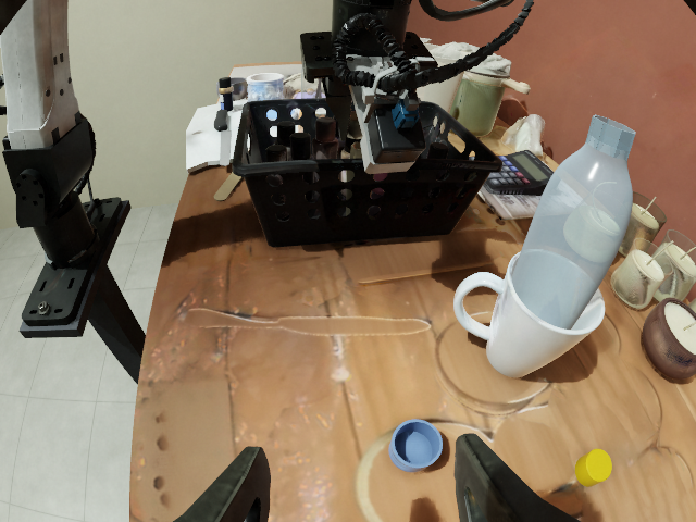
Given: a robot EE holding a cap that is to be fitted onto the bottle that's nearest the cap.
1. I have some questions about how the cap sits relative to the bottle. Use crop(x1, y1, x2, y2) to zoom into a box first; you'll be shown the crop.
crop(300, 70, 410, 180)
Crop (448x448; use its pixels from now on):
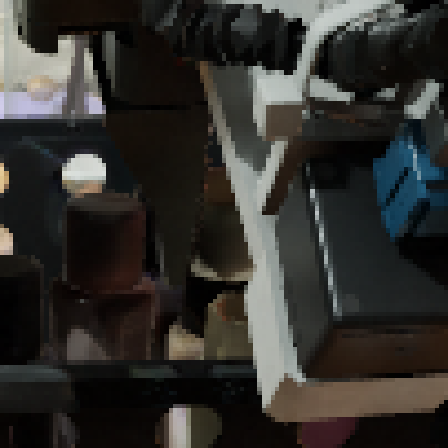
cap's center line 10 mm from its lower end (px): (236, 222)

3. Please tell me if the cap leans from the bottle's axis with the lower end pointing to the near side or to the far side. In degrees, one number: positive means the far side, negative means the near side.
3
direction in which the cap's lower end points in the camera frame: [0.00, 0.70, 0.72]

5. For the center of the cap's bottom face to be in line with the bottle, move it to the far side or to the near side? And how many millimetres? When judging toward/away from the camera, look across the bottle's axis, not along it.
Unclear from this view: somewhere between 5.0 mm to the near side and 7.0 mm to the far side. A closer look or another angle would help.

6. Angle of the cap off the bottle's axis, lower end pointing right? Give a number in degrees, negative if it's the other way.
4

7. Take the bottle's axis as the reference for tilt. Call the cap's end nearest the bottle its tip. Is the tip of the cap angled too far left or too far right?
Too far right
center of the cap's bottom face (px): (236, 259)
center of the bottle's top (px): (254, 308)
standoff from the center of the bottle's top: 12.6 mm
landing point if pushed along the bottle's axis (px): (231, 305)
